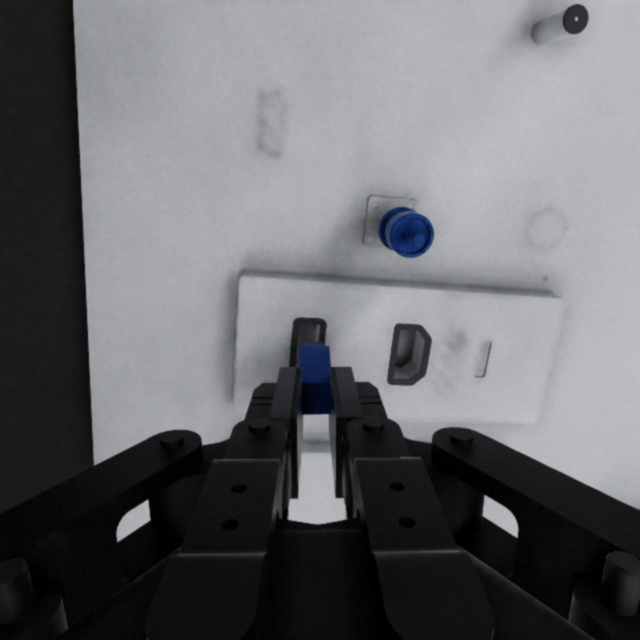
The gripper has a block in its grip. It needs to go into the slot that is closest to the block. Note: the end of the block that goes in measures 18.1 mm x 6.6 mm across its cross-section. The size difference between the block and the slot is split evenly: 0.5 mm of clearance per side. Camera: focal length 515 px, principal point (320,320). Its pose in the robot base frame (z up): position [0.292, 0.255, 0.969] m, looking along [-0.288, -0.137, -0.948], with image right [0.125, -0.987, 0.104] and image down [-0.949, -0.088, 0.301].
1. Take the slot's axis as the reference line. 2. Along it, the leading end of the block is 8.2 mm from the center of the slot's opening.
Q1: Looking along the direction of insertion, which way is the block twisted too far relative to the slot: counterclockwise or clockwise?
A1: counterclockwise
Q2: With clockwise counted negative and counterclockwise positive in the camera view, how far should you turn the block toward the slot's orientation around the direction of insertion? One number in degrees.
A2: -5.9°
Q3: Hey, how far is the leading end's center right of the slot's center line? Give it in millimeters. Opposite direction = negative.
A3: 1
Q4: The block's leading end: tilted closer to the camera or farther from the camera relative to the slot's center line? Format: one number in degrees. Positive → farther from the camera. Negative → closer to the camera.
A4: 4.0
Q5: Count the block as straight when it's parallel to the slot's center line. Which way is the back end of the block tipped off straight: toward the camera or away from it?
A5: The back end is tipped toward the camera.
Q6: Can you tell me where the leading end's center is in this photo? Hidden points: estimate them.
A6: (313,366)
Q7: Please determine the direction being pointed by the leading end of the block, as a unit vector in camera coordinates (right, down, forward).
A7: [-0.04, -0.25, 0.97]
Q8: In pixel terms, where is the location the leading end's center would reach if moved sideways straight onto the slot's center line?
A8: (309,359)
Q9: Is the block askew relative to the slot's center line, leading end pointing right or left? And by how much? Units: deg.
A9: Right, 3.2°
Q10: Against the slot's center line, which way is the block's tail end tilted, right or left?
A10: Left
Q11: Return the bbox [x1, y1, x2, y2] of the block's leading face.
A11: [303, 341, 323, 392]
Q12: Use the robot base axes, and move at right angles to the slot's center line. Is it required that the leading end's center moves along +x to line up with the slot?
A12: Yes
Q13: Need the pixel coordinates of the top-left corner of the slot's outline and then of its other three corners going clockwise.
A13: (298,323), (320,324), (315,376), (294,376)
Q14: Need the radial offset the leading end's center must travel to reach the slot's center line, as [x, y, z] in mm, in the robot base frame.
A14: [2.6, 1.8, 0.0]
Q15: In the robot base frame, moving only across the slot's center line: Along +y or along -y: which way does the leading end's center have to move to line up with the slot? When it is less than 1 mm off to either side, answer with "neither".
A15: +y
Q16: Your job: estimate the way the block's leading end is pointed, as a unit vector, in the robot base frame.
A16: [-0.05, -0.07, -1.00]
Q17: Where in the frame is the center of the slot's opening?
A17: (307,350)
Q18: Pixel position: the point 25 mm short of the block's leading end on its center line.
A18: (315,395)
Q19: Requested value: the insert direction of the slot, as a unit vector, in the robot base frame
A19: [0.00, 0.00, -1.00]
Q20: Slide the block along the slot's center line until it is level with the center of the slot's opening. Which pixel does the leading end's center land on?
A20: (311,357)
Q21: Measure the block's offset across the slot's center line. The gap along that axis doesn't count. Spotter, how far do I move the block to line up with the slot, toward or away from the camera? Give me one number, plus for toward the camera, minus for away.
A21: +3 mm
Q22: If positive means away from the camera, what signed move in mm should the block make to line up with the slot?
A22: -3 mm
